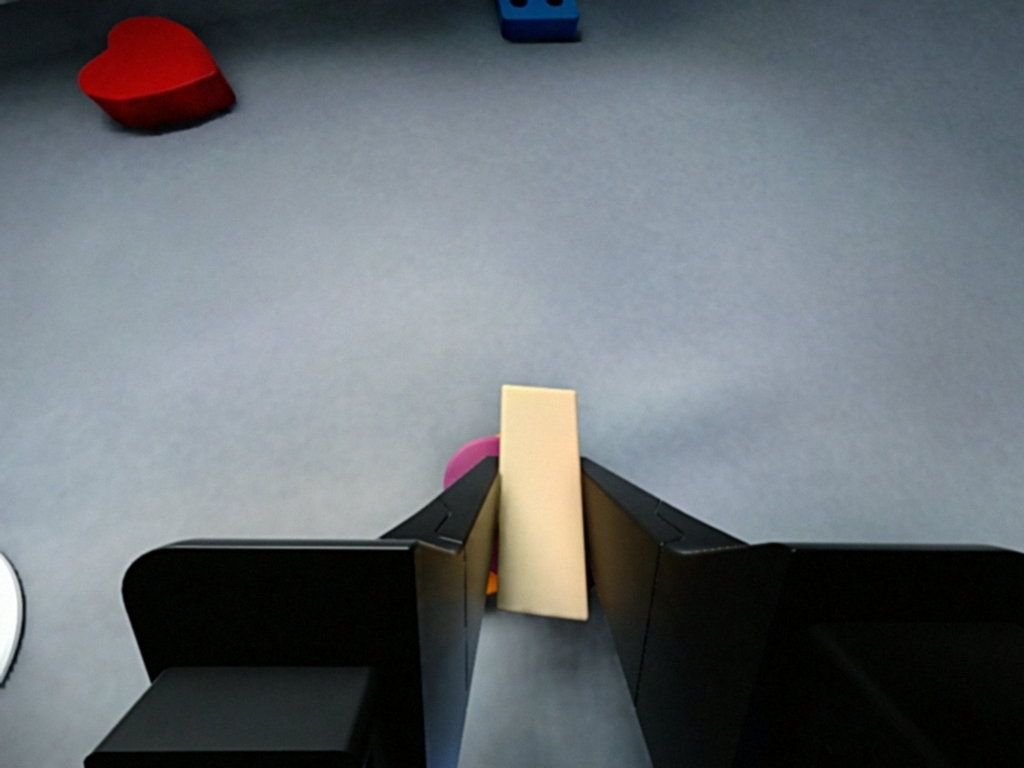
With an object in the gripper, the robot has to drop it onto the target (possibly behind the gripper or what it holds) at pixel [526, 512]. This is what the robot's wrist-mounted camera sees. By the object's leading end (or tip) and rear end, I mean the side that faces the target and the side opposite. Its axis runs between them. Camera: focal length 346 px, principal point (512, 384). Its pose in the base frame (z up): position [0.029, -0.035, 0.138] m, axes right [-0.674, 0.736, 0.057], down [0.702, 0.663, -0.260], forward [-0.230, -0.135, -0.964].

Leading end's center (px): (533, 491)
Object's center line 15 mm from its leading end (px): (538, 492)
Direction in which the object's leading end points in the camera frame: [-0.04, 0.27, 0.96]

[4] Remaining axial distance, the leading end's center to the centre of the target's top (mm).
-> Can't tell exactly from nearly end-on: roughly 0 to 7 mm. A look from the side would help.
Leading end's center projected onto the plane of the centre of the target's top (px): (533, 491)
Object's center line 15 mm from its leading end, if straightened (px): (539, 493)

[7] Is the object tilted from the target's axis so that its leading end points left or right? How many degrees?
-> 1 degree right

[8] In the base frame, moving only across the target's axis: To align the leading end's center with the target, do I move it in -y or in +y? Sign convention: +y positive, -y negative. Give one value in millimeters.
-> 2.9

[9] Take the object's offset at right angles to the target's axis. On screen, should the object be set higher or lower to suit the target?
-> lower

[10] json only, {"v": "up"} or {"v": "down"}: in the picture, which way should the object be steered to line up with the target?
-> {"v": "down"}

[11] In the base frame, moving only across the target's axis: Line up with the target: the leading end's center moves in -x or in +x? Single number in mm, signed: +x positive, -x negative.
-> 6.6

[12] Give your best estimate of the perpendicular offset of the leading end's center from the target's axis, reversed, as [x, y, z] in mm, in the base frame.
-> [6.6, 2.9, 0.0]

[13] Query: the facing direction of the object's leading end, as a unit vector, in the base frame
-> [0.00, 0.02, -1.00]

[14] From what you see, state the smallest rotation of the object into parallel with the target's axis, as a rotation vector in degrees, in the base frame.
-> [-1, 0, 0]
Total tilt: 1 degree
